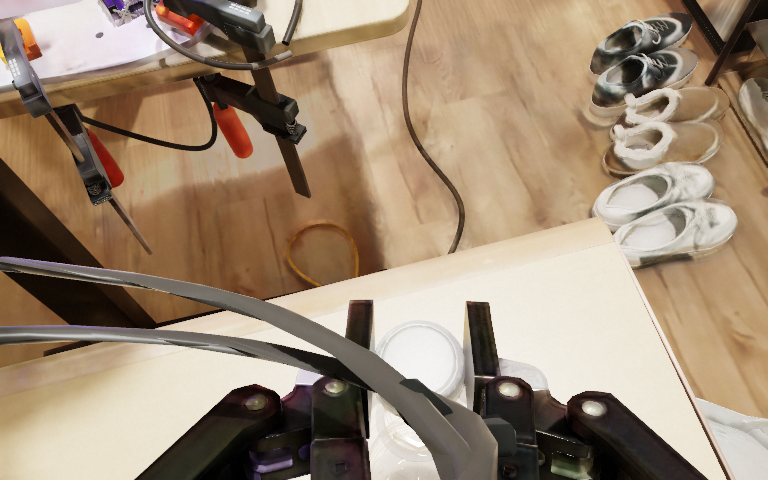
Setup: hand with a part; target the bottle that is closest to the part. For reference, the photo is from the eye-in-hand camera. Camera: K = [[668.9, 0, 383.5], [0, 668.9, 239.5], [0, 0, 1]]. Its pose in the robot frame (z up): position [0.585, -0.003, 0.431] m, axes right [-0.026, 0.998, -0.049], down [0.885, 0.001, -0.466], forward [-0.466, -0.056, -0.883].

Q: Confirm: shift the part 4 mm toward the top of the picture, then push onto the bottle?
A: No. That move goes the wrong way. Shift the part 4 mm toward the bottom of the picture. Then slide it straight on.
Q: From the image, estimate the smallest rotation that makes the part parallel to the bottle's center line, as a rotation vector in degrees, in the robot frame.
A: [1, -1, 0]
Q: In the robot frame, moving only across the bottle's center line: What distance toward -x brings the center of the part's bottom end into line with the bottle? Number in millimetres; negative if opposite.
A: -4
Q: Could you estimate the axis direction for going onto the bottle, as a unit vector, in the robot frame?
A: [0.00, 0.00, -1.00]
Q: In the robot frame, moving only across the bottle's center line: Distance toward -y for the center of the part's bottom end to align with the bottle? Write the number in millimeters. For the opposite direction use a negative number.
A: -1
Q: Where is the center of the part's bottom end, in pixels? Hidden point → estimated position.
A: [418, 371]
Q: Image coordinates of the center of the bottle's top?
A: [419, 409]
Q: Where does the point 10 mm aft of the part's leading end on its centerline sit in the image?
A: [418, 362]
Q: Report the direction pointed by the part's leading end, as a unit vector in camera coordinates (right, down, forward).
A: [0.03, 0.45, 0.89]
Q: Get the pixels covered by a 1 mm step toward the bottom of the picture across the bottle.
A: 2.9
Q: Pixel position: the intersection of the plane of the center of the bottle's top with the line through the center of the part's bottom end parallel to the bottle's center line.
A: [418, 397]
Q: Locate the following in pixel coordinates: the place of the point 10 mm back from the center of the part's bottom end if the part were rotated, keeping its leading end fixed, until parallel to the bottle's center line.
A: [417, 361]
